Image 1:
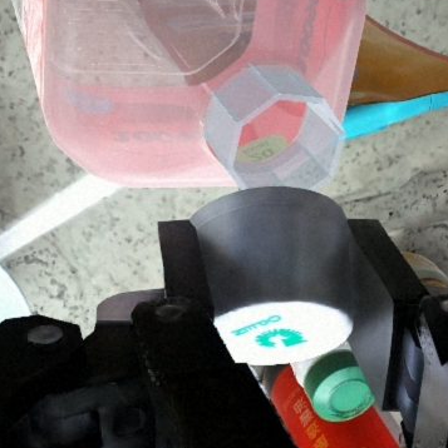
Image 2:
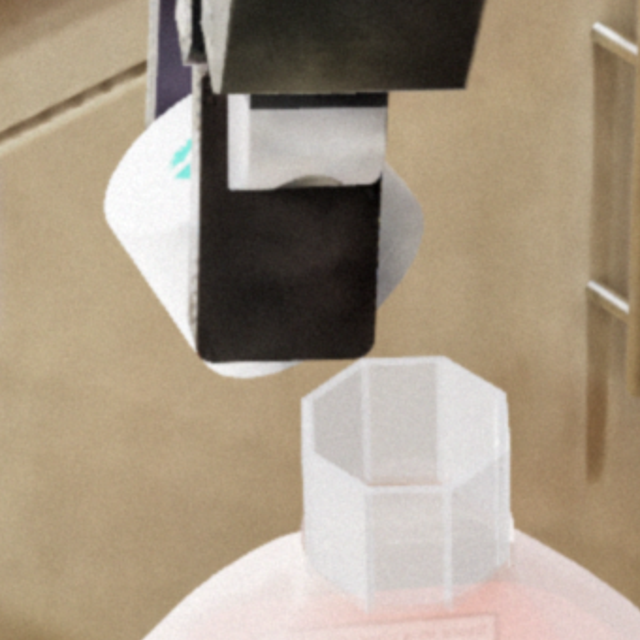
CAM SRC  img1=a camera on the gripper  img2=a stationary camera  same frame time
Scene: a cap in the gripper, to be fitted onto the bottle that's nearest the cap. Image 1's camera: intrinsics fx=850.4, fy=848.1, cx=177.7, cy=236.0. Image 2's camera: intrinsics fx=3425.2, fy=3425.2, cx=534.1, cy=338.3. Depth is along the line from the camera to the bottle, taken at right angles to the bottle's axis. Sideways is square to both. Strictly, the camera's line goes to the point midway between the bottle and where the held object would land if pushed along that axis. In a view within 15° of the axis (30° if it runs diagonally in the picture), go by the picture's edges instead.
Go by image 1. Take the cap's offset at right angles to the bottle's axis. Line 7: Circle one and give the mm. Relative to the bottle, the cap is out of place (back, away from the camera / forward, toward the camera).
Back, away from the camera, 1.6 mm
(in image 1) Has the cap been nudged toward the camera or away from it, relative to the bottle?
Away from it
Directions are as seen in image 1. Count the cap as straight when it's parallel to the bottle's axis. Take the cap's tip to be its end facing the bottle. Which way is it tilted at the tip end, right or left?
right
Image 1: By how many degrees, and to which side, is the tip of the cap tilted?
25.0° to the right
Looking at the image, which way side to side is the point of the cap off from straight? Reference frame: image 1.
Right
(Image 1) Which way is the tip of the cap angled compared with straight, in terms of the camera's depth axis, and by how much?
Toward the camera, 19.5°
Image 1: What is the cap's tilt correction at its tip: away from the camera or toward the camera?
The tip needs 19.5° away from the camera.
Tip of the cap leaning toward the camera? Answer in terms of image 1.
Yes
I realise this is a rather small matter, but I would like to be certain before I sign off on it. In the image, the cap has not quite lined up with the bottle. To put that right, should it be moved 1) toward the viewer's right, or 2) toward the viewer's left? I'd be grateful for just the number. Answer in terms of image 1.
1
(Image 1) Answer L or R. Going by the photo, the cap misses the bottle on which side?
L
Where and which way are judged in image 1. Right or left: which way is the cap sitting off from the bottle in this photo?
left
